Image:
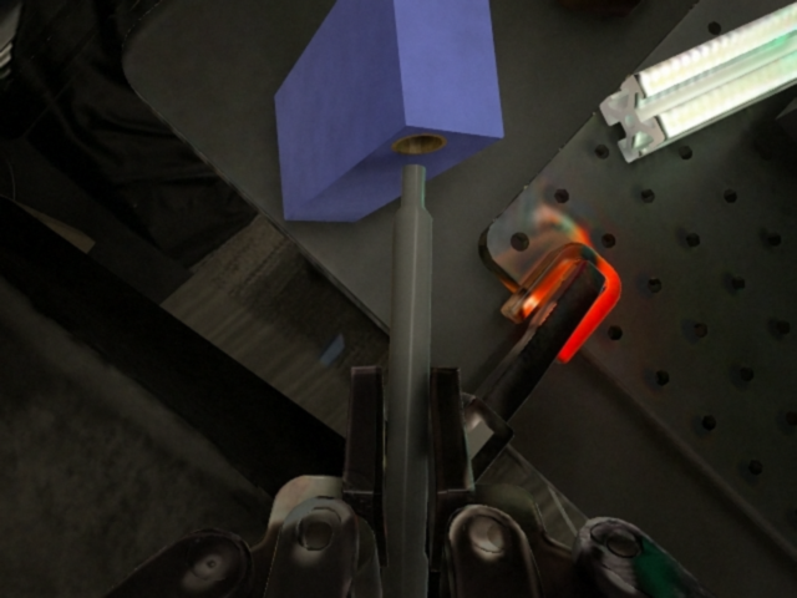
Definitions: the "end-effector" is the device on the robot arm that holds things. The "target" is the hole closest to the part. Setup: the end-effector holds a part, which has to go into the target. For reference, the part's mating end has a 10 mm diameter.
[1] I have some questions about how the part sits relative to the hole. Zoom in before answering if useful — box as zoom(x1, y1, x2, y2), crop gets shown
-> zoom(270, 70, 500, 300)
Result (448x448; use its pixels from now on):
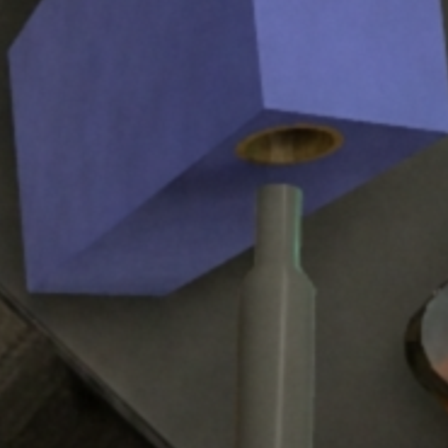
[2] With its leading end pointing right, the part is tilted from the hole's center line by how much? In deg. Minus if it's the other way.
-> 6.8
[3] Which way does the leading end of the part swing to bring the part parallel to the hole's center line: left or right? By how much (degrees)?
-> 6.8 degrees left
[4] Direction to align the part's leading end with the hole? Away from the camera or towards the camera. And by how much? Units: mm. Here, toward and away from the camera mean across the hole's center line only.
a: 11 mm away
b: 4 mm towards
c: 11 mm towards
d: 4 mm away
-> b
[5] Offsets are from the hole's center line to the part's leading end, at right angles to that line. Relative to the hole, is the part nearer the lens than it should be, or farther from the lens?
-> Farther
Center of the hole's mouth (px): x=289, y=145
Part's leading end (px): x=278, y=191
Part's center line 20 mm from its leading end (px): x=275, y=341
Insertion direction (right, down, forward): [-0.09, -0.99, 0.08]
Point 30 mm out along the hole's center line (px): x=313, y=377
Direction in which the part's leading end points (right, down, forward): [0.03, -0.99, 0.10]
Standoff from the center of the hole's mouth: 5 mm
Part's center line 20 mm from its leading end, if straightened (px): x=293, y=341
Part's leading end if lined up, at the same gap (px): x=293, y=180
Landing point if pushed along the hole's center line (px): x=275, y=157
